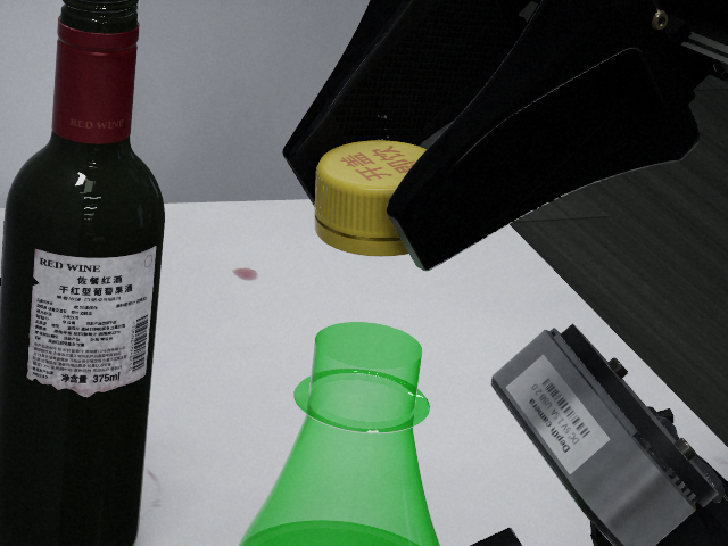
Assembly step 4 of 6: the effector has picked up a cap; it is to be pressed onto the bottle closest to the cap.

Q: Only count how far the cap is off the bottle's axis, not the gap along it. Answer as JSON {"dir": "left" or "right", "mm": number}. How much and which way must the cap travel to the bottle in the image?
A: {"dir": "right", "mm": 0.7}

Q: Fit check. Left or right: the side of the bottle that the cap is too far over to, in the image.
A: Left

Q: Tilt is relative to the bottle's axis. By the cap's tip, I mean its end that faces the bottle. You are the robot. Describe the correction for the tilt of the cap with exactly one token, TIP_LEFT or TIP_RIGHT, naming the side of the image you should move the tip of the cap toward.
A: TIP_LEFT

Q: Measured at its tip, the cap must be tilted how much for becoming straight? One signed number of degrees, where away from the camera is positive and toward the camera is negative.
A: -4°

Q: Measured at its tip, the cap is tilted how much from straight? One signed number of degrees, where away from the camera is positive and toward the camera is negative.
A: +4°
